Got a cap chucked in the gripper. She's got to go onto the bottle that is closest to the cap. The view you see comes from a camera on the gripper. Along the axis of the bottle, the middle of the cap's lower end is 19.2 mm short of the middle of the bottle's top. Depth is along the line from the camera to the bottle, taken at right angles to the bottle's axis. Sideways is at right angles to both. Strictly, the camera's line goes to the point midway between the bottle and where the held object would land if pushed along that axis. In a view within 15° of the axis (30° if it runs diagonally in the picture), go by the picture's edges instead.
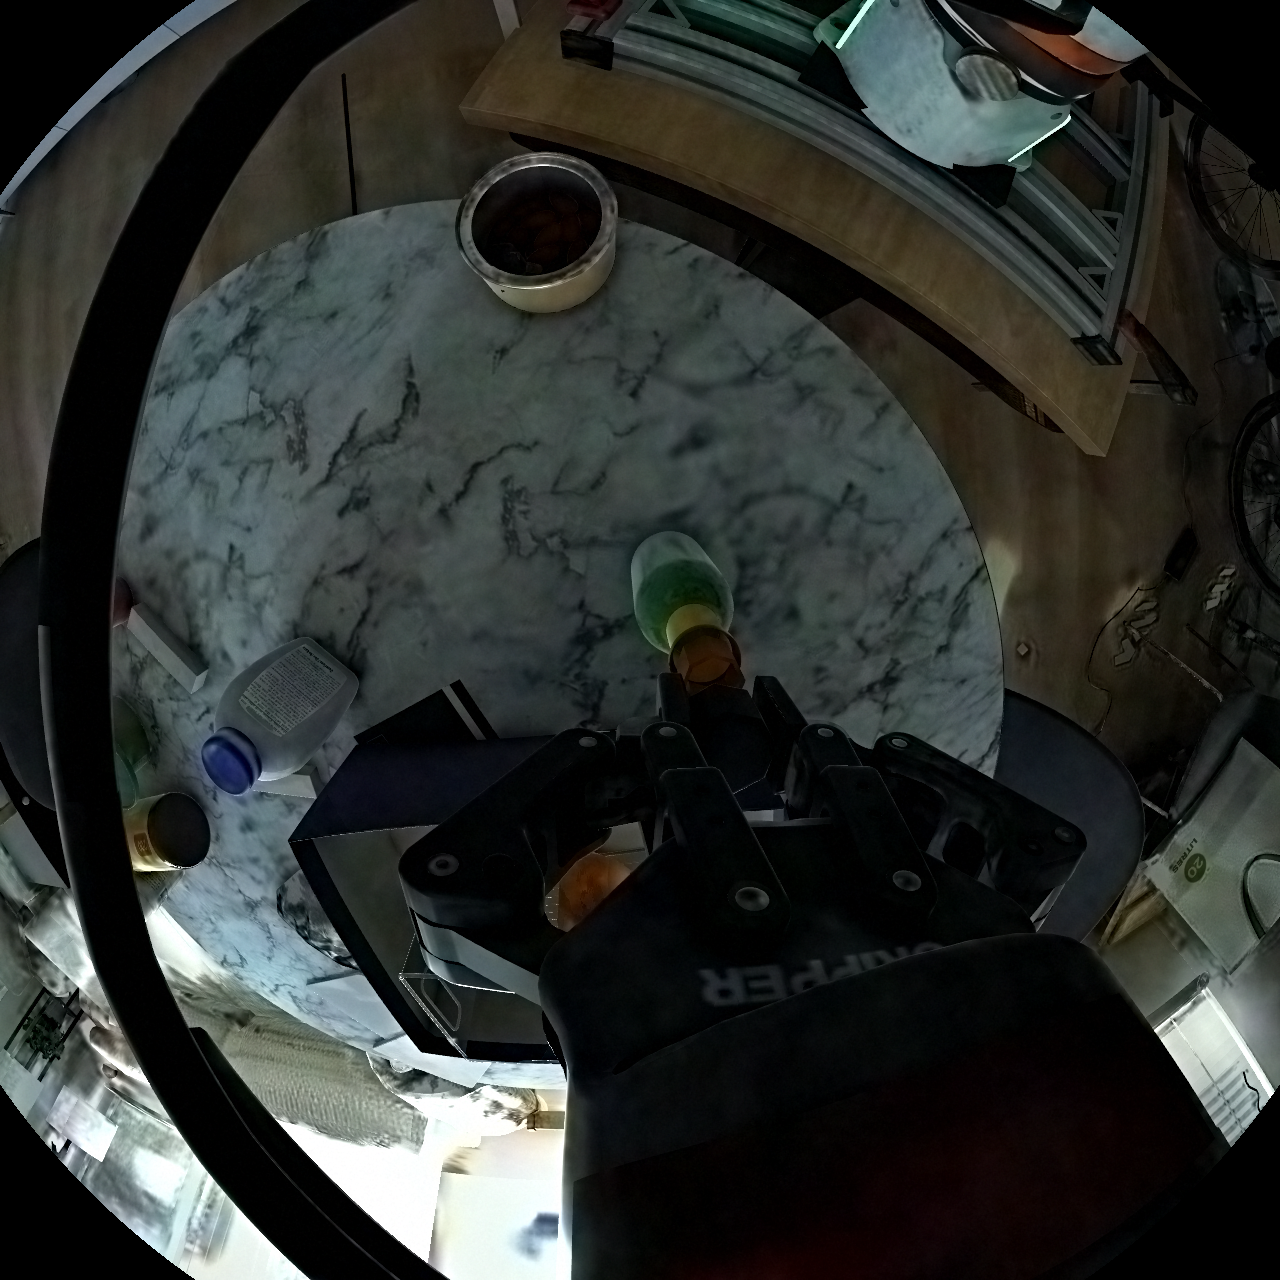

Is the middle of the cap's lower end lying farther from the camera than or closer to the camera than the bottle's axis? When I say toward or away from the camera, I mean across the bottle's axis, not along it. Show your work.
Leading end at (717, 720), bottle at (713, 684)
Gap along the axis ≈ 19.2 mm
Pushed straight on, it lands at (708, 693)
Its miss has a component of 6.6 px farther from the camera
Scale that way ≈ 2.62 px/mm
Offset = 6.6 / 2.62 = 2.5 mm
Answer: farther
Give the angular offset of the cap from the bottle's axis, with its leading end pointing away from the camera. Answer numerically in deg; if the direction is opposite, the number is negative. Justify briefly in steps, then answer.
Leading end at (717, 720)
20 mm back along its center line: (729, 755)
If it were straight, that would be at (729, 755)
The difference has a component of 0.6 px closer to the camera
At about 2.96 px/mm, that's 0.6 / 2.96 = 0.2 mm
Its tail end leans asin(0.2 / 20) = 1° that way, so its leading end points farther from the camera
Answer: 1
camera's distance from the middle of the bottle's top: 18.2 cm
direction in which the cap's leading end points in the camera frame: [-0.04, -0.34, 0.94]
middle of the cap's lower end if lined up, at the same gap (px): (723, 710)
